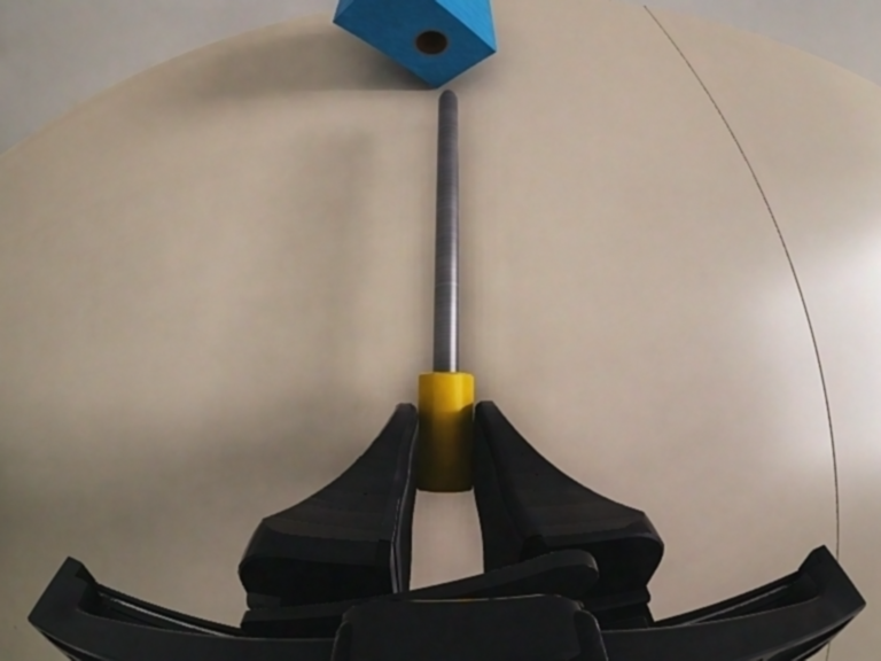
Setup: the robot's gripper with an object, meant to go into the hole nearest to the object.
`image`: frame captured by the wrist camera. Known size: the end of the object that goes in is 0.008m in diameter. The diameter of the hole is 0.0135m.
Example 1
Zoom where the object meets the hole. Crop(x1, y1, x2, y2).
crop(380, 10, 530, 160)
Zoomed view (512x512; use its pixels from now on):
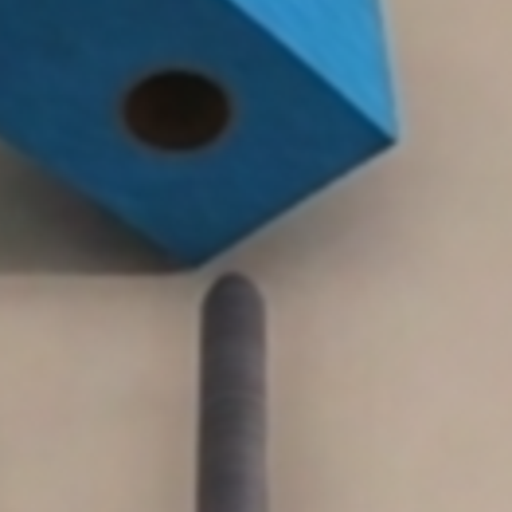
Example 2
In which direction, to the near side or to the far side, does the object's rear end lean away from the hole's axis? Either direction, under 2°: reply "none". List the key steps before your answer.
Leading end at [233, 285]
30 mm back along its center line: [232, 471]
If it were straight, that would be at [236, 473]
The difference has a component of 1.8 px to the near side
At about 5.54 px/mm, that's 1.8 / 5.54 = 0.3 mm
Its rear end leans asin(0.3 / 30) = 1° that way, so its leading end points to the far side
So: none
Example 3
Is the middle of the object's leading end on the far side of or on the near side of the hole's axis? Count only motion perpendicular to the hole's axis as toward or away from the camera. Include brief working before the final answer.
Leading end at [233, 285], hole at [176, 111]
Gap along the axis ≈ 27.2 mm
Pushed straight in, it lands at [231, 150]
Its miss has a component of 38.8 px to the far side
Scale that way ≈ 5.67 px/mm
Offset = 38.8 / 5.67 = 6.8 mm
So: Far side
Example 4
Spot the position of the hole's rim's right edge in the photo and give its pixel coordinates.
[229, 111]
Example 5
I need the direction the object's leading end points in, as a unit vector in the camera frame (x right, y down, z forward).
[0.01, -0.97, 0.23]
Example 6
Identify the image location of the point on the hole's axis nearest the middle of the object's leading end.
[173, 245]
